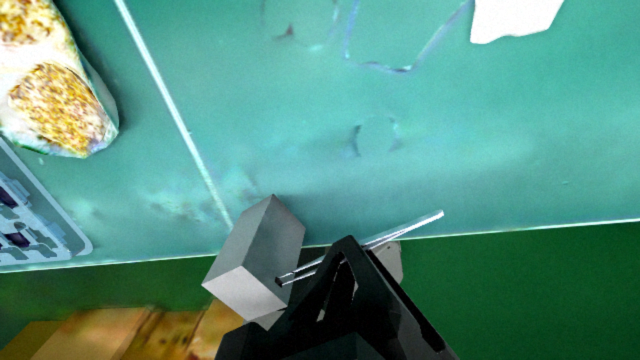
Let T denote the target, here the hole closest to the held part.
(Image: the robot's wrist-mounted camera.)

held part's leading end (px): [280, 281]
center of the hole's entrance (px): [278, 282]
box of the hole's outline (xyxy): [274, 276, 283, 288]
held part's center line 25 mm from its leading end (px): [309, 269]
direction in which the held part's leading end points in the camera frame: [-0.81, 0.46, 0.37]
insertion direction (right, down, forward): [-0.80, 0.45, 0.39]
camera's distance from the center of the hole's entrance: 20.9 cm
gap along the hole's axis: 3 mm
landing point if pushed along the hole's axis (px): [277, 282]
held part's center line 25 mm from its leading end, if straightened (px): [308, 269]
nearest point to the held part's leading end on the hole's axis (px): [281, 280]

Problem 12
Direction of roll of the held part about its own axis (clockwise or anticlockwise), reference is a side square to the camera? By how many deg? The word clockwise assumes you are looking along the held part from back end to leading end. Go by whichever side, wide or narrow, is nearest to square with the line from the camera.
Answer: Unclear from this view: probably between 4° clockwise and 31° anticlockwise. A closer look or another angle would help.

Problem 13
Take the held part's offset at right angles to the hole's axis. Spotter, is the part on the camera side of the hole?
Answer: Yes

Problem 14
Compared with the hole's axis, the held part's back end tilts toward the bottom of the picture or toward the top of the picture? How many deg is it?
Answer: 1° up

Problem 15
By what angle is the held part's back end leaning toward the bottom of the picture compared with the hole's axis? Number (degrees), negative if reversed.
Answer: -1

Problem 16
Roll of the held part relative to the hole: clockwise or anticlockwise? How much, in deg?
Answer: Hard to tell from this view: probably between 34° clockwise and 1° anticlockwise. I'd look again from closer, or from another side.

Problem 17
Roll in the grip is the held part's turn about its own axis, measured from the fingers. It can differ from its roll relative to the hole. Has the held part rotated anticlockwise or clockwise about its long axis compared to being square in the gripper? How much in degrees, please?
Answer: Unclear from this view: probably between 23° clockwise and 12° anticlockwise. A closer look or another angle would help.
